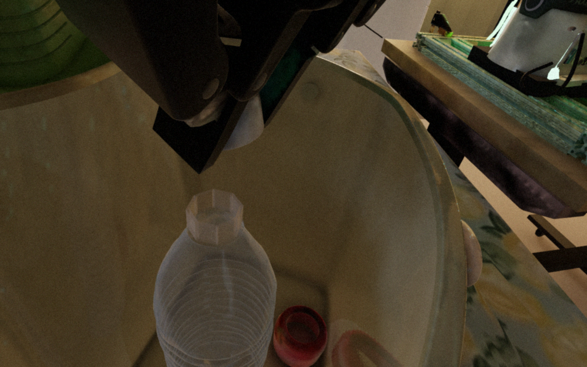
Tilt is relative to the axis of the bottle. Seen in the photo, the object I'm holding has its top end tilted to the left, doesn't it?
Yes
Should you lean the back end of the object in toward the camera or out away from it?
toward
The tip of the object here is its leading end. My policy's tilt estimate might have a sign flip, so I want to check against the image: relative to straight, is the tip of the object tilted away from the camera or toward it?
The tip is tilted toward the camera.
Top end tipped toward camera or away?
away
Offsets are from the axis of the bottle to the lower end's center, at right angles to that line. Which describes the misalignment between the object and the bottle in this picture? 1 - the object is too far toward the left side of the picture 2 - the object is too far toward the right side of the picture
2
